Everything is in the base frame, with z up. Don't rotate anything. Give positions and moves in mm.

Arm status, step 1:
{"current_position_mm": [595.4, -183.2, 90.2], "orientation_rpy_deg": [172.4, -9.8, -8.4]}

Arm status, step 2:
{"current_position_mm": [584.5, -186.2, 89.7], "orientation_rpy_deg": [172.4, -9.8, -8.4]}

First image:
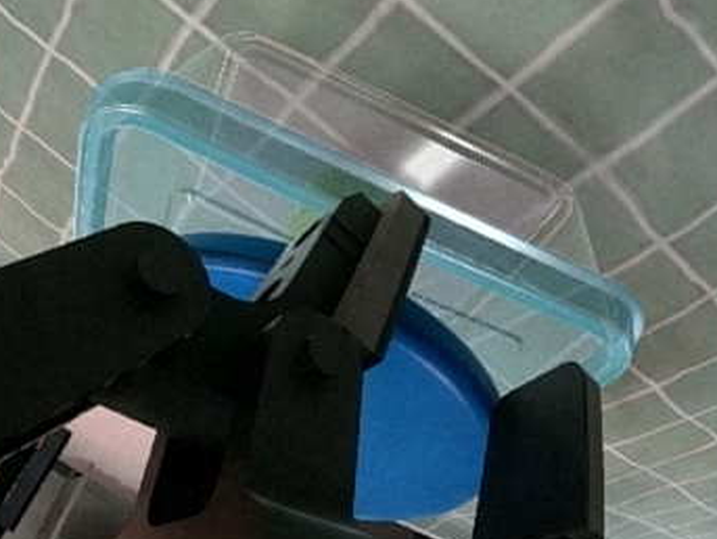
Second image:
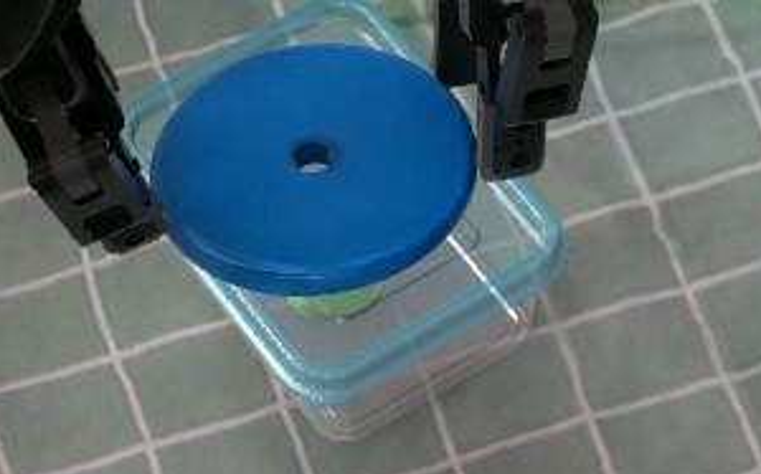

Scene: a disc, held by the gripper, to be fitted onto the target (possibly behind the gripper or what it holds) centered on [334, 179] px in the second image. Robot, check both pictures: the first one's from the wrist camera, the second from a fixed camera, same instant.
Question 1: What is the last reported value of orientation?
[172.4, -9.8, -8.4]
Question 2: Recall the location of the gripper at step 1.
[595.4, -183.2, 90.2]
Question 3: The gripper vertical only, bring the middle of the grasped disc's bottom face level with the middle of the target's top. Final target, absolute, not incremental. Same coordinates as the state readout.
[584.5, -186.2, 81.3]
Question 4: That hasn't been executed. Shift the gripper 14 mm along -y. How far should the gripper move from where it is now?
[0.0, -14.0, 0.0]
